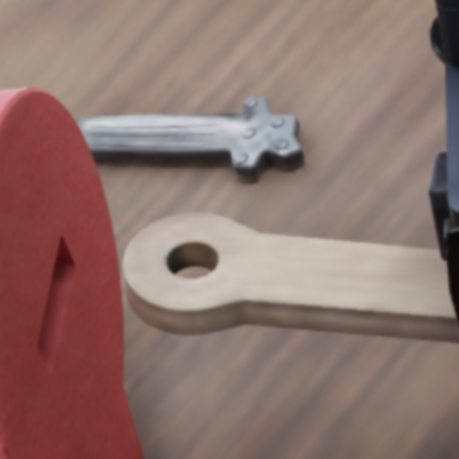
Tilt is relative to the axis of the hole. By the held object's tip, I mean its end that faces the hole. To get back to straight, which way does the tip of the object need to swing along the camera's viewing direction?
Away from the camera
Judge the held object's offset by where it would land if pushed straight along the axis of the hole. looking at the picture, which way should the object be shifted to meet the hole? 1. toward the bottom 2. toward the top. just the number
1
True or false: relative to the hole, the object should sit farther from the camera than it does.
True
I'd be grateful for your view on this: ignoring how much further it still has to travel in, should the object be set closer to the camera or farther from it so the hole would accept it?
farther
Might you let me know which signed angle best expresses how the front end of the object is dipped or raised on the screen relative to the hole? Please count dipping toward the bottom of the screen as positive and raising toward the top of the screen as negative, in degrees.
-9°
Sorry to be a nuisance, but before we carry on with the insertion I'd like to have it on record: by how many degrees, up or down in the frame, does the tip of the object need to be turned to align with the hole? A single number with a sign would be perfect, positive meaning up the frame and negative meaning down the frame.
-9°
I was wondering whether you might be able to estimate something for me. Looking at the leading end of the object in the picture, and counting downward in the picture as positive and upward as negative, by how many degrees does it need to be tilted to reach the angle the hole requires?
+9°
